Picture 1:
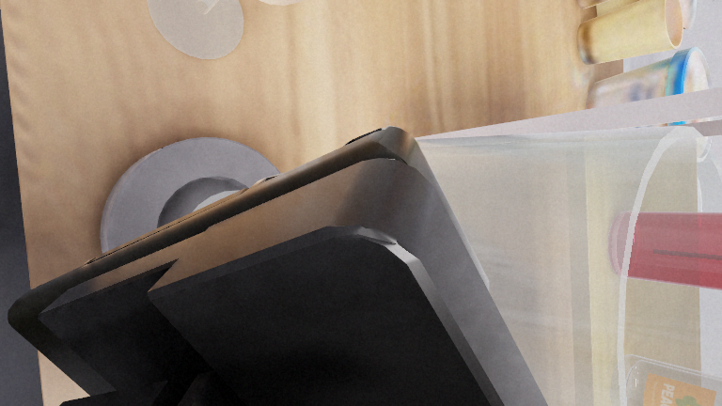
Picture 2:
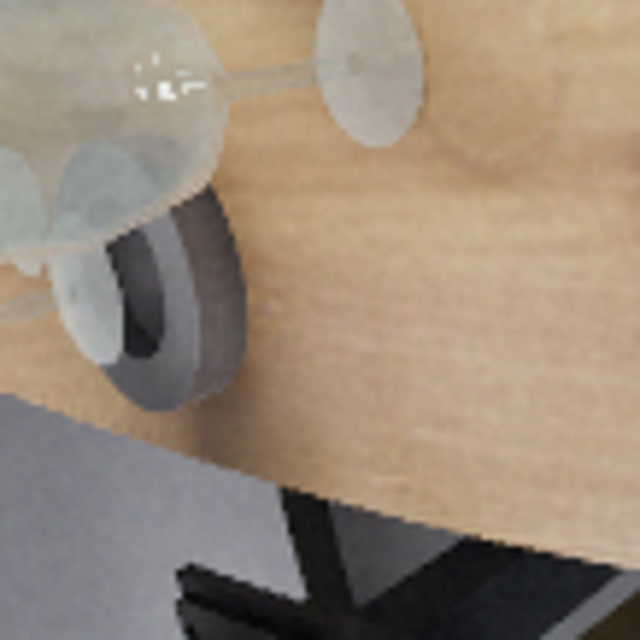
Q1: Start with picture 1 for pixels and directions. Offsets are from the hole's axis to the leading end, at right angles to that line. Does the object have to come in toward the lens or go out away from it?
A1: in

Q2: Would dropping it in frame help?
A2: No

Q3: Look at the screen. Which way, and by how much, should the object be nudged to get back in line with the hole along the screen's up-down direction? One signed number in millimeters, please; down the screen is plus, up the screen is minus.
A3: -5 mm

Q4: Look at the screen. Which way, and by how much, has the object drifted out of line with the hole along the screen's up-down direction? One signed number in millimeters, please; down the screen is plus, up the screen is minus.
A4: +5 mm
